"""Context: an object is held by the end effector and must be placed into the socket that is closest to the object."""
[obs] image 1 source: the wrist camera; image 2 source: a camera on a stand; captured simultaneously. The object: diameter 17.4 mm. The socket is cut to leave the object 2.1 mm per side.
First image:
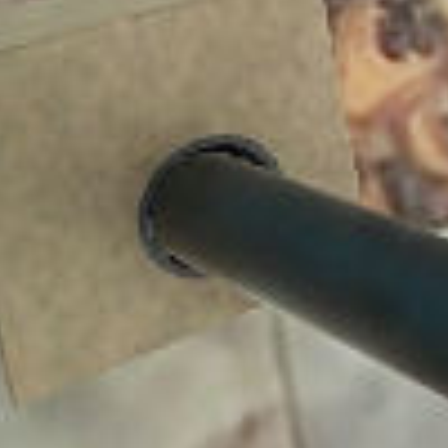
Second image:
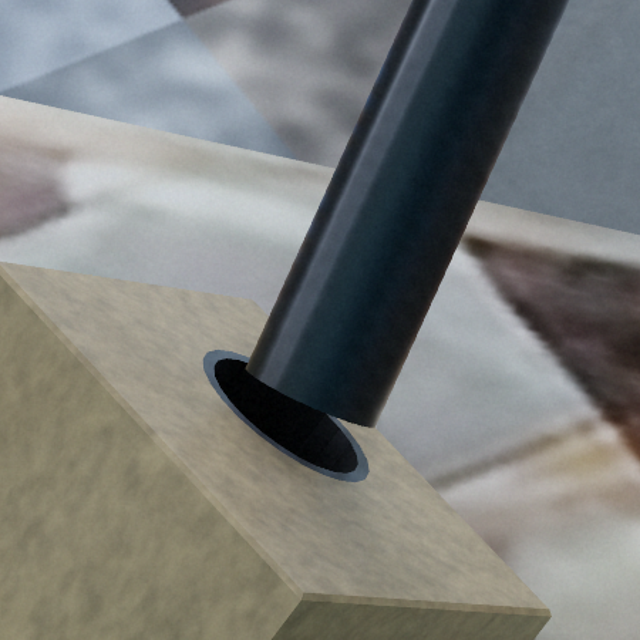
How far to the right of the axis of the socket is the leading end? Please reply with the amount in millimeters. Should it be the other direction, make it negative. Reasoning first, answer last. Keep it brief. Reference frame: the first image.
Leading end at x=200, y=204, socket at x=214, y=207
Gap along the axis ≈ 5.2 mm
Pushed straight in, it lands at x=193, y=195
Its miss has a component of 21.2 px to the left
Scale that way ≈ 6.08 px/mm
Offset = 21.2 / 6.08 = 3.5 mm
So: -3.5
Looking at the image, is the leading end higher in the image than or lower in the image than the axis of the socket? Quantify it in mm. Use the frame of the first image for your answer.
Higher, 2.7 mm
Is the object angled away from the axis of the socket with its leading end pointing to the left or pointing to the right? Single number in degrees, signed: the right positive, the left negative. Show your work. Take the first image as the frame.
Leading end at x=200, y=204
50 mm back along its center line: x=387, y=287
If it were straight, that would be at x=292, y=316
The difference has a component of 103.9 px to the right
At about 7.43 px/mm, that's 103.9 / 7.43 = 14.0 mm
Its rear end leans asin(14.0 / 50) = 16° that way, so its leading end points to the left
So: -16
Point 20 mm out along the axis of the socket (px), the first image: x=245, y=244
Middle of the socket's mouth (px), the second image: x=286, y=415
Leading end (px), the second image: x=310, y=397
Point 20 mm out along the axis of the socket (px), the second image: x=379, y=291
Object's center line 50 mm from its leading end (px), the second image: x=479, y=26
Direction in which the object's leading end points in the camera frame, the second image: [-0.41, 0.91, 0.07]
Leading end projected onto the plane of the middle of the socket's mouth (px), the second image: x=286, y=429
